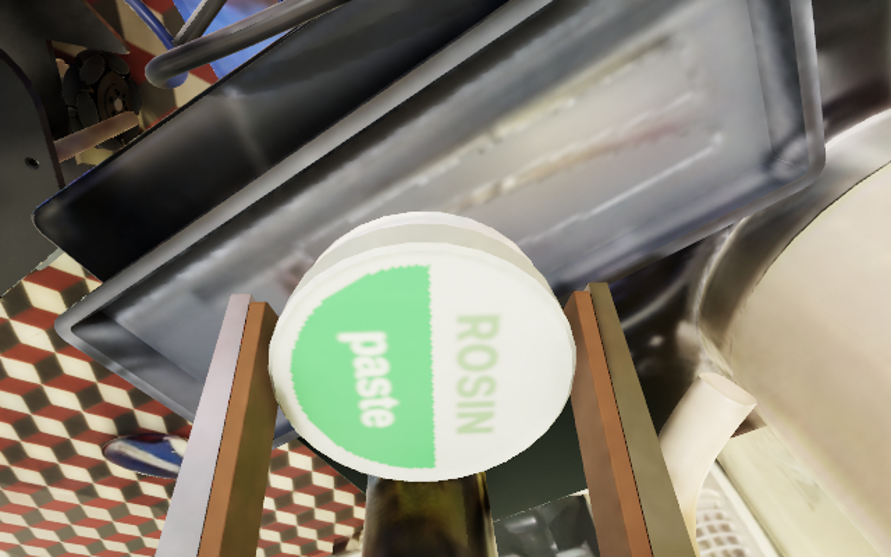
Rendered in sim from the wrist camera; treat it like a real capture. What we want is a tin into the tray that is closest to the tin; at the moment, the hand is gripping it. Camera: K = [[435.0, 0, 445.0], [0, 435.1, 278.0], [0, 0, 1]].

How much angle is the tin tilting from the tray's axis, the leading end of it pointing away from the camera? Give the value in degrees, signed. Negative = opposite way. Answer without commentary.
5

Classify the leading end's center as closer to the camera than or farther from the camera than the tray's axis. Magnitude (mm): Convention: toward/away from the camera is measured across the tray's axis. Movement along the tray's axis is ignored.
closer, 7 mm

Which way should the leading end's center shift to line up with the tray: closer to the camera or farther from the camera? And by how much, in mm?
farther, 7 mm

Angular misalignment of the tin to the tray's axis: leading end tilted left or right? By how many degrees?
right, 1 degree
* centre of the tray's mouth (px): (421, 253)
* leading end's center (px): (424, 330)
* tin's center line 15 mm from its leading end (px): (424, 373)
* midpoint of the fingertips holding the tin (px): (422, 310)
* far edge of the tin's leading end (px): (428, 419)
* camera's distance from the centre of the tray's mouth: 14.6 cm
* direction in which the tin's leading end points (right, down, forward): [-0.04, -0.48, 0.88]

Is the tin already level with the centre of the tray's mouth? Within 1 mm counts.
no
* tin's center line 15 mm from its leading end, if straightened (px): (426, 377)
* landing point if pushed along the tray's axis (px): (420, 234)
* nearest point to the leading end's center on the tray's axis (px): (425, 352)
